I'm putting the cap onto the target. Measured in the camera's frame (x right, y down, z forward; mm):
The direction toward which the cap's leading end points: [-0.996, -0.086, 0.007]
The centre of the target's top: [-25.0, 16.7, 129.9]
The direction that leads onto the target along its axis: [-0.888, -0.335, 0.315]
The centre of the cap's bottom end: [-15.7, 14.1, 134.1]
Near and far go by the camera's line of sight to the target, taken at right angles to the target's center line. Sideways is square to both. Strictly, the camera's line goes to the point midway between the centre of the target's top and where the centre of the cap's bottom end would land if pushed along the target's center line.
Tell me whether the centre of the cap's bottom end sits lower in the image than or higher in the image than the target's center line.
higher

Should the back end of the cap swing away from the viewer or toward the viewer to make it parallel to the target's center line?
toward

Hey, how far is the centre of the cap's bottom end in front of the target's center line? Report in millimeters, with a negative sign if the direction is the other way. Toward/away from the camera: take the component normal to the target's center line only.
-5

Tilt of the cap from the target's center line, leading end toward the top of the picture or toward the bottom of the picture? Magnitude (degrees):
19° down
